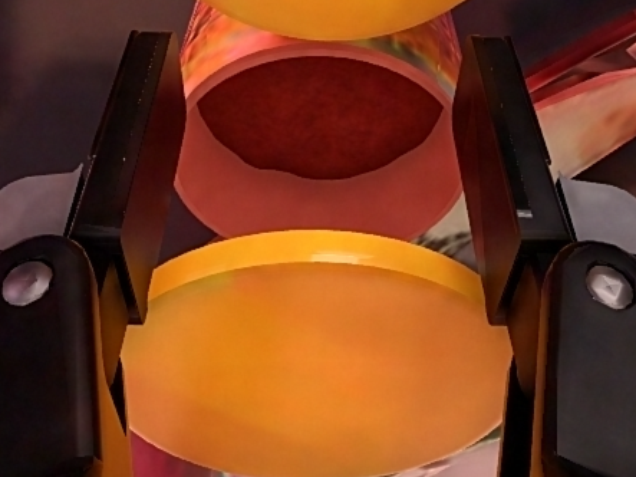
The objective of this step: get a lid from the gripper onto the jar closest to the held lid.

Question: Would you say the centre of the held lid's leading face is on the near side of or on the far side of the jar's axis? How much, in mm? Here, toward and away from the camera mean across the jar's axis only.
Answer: 4.9 mm to the far side

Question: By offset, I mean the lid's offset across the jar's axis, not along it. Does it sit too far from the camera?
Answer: Yes.

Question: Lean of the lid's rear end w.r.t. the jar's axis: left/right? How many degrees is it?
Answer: 1° right

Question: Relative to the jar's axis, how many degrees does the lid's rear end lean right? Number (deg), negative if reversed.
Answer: 1
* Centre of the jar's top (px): (319, 168)
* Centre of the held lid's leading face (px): (313, 361)
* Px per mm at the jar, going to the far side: 3.4

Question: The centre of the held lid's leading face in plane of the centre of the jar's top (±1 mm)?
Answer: No
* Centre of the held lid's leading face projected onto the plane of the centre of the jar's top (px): (317, 184)
